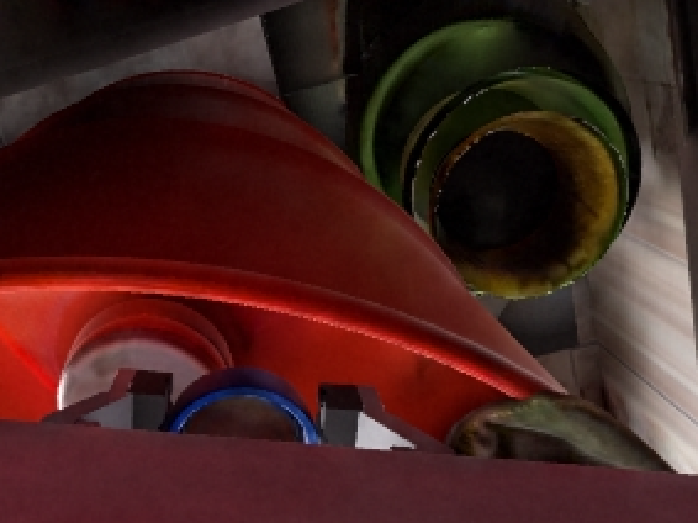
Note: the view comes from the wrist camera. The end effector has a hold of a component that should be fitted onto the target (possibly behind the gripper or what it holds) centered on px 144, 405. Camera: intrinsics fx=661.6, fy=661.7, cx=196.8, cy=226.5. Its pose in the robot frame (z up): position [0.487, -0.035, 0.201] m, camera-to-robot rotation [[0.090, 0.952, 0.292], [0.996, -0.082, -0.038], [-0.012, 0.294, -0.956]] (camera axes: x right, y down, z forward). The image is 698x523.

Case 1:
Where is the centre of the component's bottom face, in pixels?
(239, 429)
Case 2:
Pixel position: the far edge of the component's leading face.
(235, 490)
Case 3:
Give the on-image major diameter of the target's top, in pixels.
174 px
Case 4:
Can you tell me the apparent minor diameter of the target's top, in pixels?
151 px
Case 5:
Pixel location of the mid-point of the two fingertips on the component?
(244, 399)
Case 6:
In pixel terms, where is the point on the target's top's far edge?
(143, 479)
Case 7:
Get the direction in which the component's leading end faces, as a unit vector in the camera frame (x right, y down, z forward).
[0.01, -0.30, 0.96]
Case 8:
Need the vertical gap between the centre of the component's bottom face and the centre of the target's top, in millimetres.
20.1 mm
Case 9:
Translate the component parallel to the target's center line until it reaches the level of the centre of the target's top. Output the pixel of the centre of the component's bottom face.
(236, 390)
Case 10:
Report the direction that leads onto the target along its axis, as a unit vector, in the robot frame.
[0.00, 0.00, -1.00]
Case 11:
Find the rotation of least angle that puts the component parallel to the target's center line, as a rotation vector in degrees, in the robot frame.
[0, 0, 0]
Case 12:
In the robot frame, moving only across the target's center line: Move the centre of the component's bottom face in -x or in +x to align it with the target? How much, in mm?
+x, 3.0 mm
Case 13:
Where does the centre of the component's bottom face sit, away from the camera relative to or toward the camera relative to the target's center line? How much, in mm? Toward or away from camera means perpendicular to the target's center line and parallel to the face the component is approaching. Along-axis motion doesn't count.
toward, 6.6 mm
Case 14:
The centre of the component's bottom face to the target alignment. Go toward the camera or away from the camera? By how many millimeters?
away, 6.6 mm
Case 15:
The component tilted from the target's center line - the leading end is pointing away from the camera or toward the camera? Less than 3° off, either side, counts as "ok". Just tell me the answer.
ok
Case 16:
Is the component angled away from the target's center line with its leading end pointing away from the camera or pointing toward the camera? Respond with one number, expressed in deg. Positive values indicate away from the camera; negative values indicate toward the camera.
0.0
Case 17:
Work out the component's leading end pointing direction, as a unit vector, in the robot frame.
[0.00, 0.00, -1.00]
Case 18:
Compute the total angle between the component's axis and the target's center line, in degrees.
0.1°
